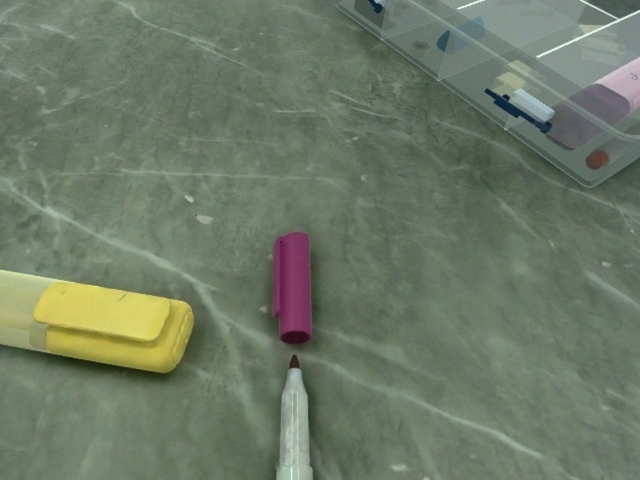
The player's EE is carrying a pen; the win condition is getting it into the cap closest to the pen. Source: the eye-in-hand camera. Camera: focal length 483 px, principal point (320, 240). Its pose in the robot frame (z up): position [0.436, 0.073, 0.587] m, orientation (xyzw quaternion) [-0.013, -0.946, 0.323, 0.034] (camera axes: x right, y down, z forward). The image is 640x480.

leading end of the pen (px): (294, 355)
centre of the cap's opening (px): (295, 337)
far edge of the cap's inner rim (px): (295, 343)
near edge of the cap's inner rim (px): (295, 331)
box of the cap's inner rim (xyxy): [281, 331, 309, 343]
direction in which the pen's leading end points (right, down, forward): [-0.03, -0.76, 0.65]
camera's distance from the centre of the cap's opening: 16.3 cm
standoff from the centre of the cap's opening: 5 mm
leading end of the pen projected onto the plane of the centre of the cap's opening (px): (294, 339)
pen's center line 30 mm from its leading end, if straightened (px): (296, 452)
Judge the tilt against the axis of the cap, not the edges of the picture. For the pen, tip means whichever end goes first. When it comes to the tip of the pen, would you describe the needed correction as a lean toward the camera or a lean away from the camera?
Toward
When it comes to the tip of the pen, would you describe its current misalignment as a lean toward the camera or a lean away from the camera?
Away
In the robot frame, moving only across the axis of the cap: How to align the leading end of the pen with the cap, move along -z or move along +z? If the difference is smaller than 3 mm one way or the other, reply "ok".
ok
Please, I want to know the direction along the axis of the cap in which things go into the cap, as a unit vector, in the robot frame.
[0.00, -1.00, 0.00]
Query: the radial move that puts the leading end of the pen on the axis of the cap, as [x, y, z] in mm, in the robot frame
[-0.4, 0.0, 1.6]
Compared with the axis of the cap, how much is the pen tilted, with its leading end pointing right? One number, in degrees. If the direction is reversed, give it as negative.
1
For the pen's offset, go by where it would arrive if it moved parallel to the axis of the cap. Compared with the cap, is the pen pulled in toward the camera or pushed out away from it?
Pushed out
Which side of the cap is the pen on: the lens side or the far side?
the far side
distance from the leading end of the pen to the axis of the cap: 2 mm
